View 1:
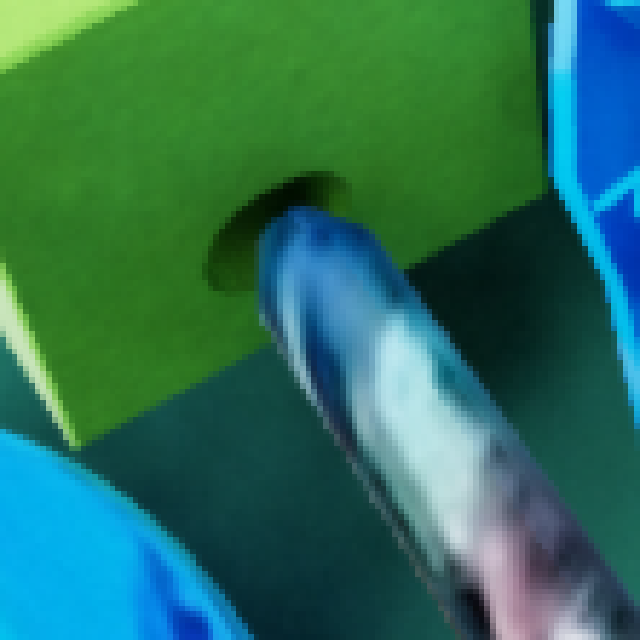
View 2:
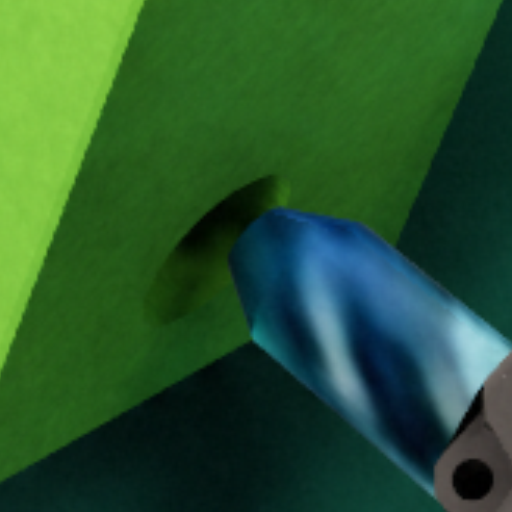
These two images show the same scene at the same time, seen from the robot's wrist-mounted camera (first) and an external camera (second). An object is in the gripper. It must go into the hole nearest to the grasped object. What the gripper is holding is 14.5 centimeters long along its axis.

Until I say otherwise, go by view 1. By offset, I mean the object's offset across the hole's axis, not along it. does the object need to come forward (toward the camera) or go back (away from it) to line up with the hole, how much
back, 3.8 mm

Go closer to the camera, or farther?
Farther.

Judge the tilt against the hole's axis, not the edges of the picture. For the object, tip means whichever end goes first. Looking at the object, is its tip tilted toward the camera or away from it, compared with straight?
away
